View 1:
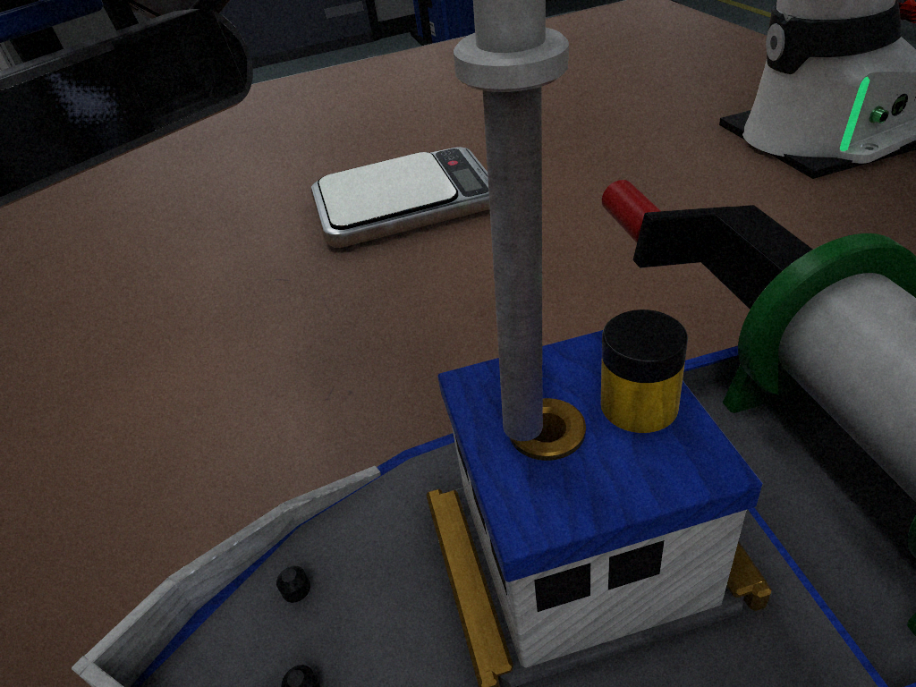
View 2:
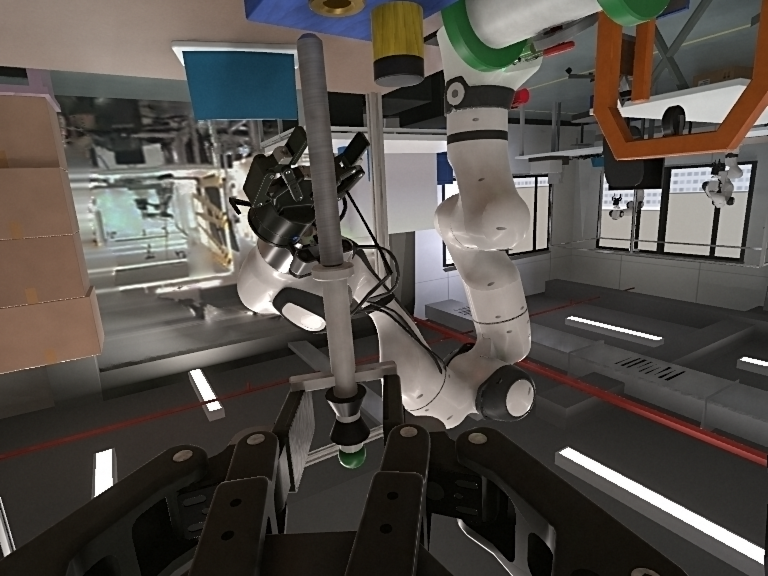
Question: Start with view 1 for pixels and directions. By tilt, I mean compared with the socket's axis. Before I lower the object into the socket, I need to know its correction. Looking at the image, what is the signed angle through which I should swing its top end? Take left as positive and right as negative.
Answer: 2°
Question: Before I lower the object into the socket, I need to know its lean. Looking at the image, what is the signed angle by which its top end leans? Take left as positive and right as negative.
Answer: -2°
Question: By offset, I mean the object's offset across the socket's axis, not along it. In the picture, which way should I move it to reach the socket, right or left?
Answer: right
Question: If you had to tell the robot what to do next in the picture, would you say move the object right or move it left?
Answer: I'd say move it right.
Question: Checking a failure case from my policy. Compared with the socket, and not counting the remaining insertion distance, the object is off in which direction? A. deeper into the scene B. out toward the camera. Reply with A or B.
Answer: B
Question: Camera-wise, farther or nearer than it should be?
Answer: Nearer
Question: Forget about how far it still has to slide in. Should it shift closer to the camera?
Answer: No
